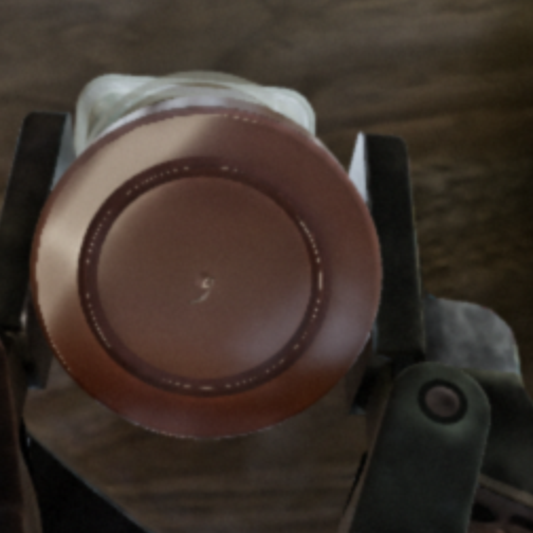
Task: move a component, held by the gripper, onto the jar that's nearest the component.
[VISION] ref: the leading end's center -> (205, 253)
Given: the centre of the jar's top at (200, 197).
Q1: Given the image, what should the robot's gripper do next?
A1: Tilt the component's rear end 6° right and 15° toward the top of the picture, pivoting on its leading end. Move the component 7.9 mm toward the top of the picture. Then guide it straight on.
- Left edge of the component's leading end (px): (46, 248)
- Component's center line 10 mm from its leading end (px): (203, 275)
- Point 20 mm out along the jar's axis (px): (214, 194)
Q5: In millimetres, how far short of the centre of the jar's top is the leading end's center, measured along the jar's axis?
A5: Unclear from nearly end-on: probably 9 to 24 mm. A side view would settle it.
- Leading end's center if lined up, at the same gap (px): (208, 195)
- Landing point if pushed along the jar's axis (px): (198, 250)
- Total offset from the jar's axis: 7.9 mm
